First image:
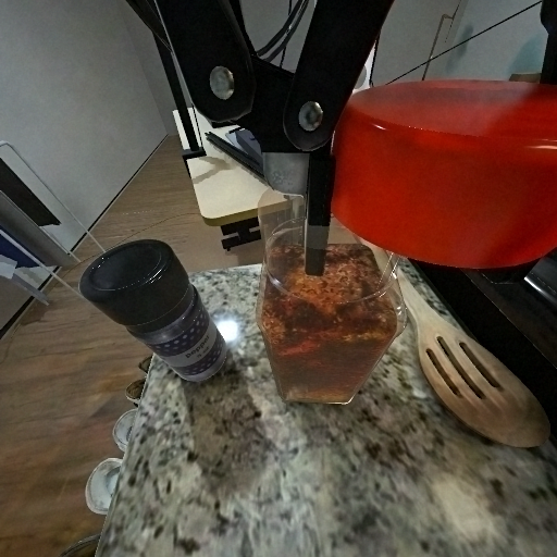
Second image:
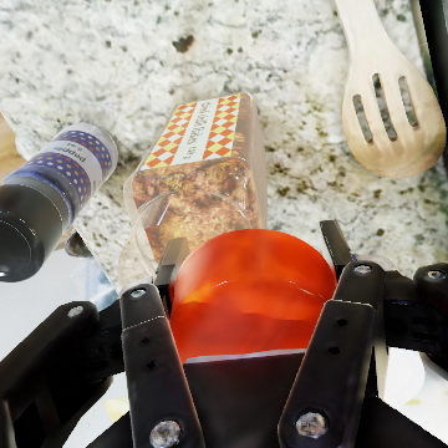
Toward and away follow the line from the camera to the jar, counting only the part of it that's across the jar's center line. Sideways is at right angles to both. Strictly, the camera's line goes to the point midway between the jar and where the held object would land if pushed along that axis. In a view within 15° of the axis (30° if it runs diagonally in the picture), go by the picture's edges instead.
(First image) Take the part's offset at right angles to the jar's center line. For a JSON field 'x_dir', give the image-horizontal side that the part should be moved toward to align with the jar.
left
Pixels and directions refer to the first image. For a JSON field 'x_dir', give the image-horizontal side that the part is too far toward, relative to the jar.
right
